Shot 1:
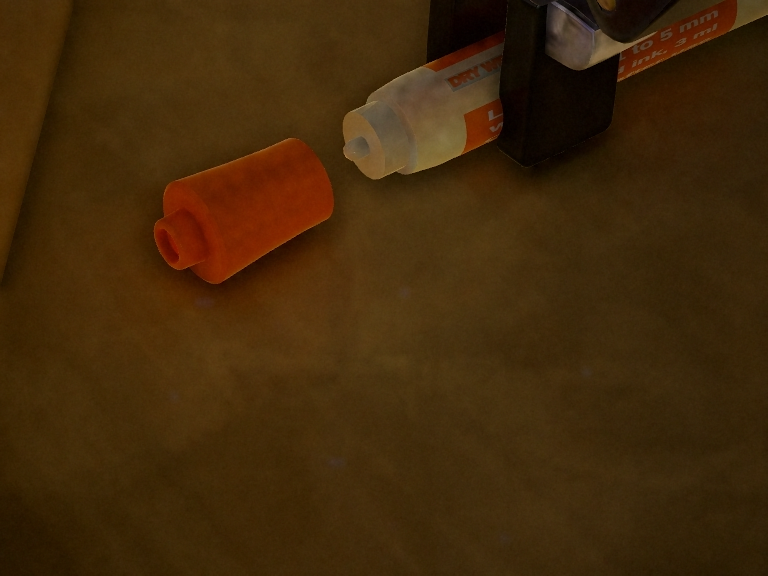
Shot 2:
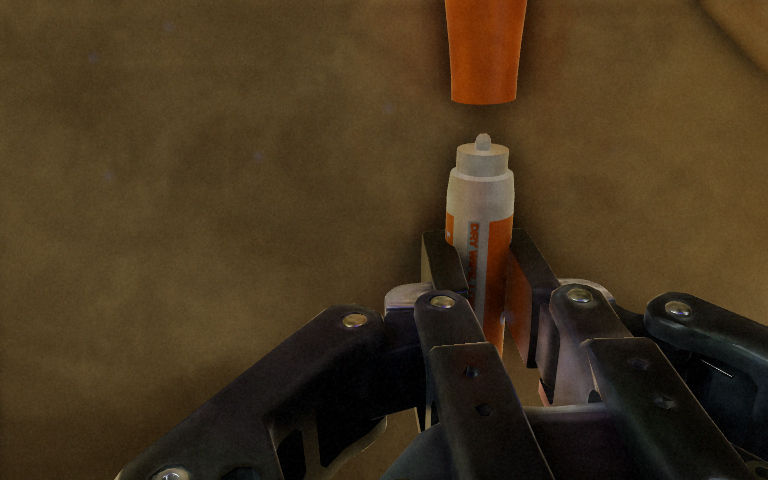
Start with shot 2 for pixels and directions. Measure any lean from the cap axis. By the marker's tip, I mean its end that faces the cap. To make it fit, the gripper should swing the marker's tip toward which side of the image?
Left
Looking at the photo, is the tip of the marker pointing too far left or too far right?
It's pointing too far right.
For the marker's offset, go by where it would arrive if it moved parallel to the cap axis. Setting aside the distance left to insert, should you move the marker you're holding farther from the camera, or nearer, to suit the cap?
Farther
